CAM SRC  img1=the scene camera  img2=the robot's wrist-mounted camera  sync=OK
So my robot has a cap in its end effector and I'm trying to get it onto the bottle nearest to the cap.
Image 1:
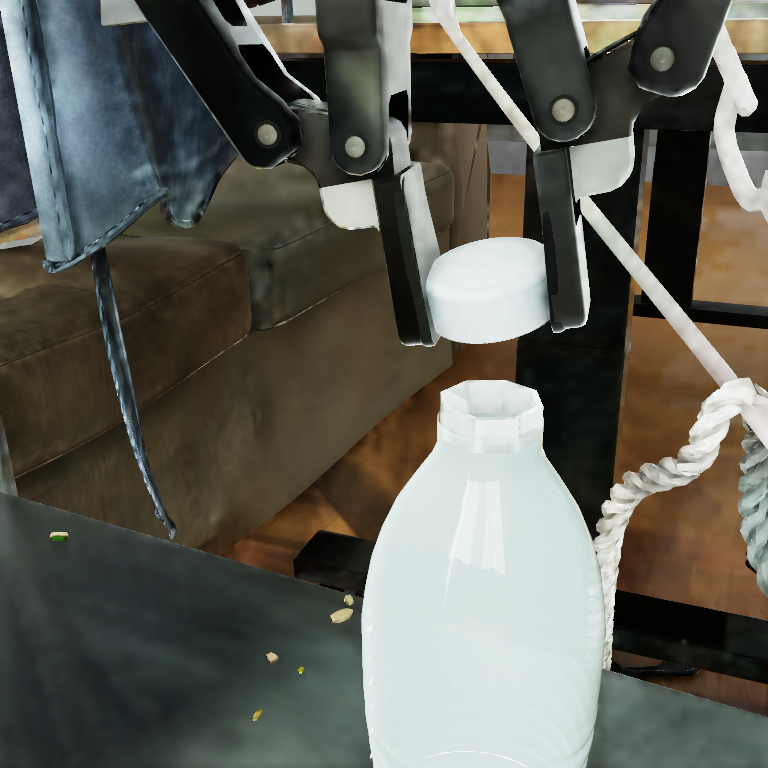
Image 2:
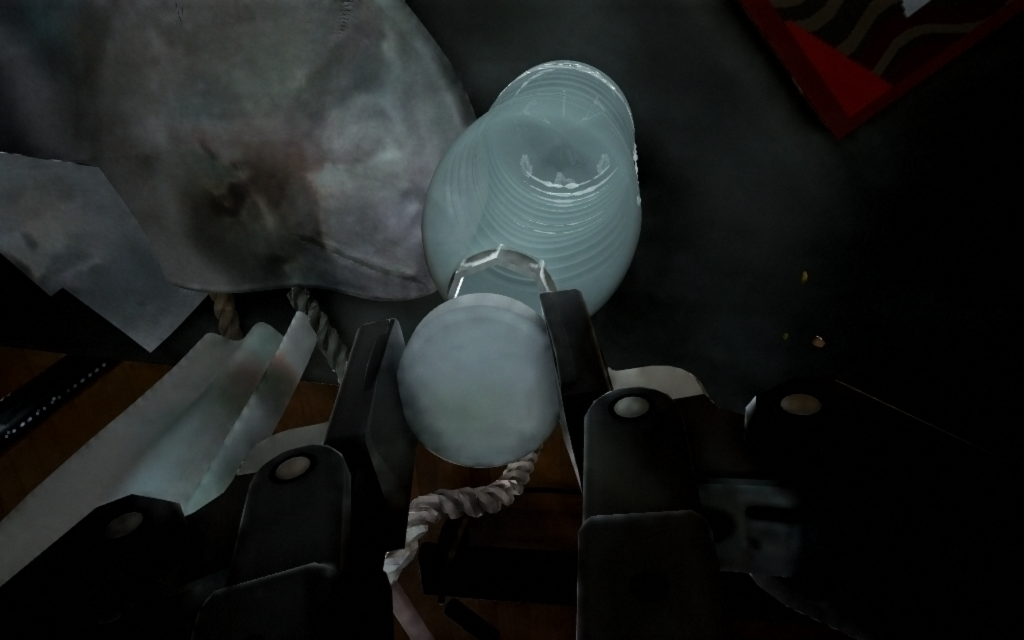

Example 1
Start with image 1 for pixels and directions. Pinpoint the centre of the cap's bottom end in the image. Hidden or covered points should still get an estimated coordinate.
[495, 310]
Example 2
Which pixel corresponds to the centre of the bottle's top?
[490, 398]
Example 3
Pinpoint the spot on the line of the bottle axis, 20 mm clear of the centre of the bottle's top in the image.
[493, 317]
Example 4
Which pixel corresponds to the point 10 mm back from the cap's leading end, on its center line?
[487, 271]
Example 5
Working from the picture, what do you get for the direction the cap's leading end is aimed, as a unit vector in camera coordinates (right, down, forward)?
[0.22, 0.83, 0.51]
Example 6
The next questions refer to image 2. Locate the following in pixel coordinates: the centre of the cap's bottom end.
[483, 369]
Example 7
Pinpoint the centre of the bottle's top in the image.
[499, 312]
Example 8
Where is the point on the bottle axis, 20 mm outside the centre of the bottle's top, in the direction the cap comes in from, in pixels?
[483, 359]
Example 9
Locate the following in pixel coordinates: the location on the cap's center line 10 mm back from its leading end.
[481, 387]
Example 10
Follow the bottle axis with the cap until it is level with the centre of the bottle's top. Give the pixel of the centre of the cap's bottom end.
[500, 319]
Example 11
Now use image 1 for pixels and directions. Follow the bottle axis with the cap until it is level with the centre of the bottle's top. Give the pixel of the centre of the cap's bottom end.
[492, 396]
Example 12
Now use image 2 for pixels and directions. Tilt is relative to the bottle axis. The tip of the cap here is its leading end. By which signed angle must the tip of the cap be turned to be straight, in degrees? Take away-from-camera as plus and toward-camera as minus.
-14°
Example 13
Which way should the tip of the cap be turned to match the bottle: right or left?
Right
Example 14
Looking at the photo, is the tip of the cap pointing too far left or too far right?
It's pointing too far left.
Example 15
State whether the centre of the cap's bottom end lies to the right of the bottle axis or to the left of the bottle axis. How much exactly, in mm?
1 mm right
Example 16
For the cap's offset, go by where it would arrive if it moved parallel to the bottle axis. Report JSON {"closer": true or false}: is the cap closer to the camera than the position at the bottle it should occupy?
{"closer": false}
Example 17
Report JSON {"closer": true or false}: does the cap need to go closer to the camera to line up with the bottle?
{"closer": true}
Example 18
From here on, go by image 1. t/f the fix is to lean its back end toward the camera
false
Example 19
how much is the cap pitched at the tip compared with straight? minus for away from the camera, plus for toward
-10°
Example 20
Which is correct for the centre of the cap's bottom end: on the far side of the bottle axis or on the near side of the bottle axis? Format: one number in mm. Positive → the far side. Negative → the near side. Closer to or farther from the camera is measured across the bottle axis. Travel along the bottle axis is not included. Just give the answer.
2
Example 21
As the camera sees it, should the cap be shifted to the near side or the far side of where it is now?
the near side
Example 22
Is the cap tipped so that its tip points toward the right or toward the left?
Its tip points toward the right.
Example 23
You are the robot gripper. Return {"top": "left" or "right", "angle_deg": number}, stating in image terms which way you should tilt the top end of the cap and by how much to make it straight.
{"top": "right", "angle_deg": 11}
